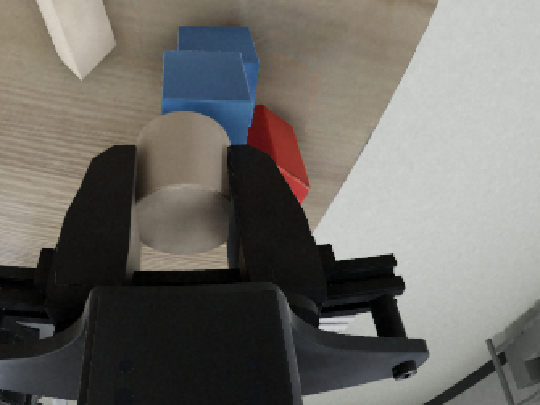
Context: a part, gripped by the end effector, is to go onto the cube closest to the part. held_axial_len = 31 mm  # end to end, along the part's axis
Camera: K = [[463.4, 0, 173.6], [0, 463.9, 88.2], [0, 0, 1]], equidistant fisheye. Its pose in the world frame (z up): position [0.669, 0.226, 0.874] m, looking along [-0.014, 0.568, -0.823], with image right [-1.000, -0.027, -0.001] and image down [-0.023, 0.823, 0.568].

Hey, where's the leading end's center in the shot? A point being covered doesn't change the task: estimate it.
(182,147)

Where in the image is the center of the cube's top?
(204,137)

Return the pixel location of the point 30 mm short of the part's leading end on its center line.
(184,222)

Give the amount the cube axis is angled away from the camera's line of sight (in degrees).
41°

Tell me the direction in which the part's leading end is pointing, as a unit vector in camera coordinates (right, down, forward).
[0.00, -0.55, 0.84]

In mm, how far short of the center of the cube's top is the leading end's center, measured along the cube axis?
2.6 mm

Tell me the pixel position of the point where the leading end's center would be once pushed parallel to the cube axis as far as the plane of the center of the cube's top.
(182,142)

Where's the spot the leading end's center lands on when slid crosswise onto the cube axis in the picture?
(204,143)

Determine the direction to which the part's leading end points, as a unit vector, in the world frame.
[0.00, 0.02, -1.00]

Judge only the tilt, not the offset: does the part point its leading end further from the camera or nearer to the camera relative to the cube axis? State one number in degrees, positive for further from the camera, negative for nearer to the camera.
1

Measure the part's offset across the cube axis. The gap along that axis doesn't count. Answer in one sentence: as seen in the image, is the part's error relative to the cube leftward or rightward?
Its error is leftward.

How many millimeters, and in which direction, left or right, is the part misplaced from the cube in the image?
6.8 mm, left

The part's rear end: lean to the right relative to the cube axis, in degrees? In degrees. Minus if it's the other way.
0

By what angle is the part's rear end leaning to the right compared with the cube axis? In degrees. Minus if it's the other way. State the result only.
0

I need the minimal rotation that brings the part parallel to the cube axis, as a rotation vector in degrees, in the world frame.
[-1, 0, 0]

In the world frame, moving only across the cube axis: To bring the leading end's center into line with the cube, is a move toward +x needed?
No

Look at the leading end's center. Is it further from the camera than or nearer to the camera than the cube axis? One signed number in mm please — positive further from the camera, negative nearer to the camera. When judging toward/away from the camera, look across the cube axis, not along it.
1.5

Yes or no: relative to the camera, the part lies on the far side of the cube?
Yes
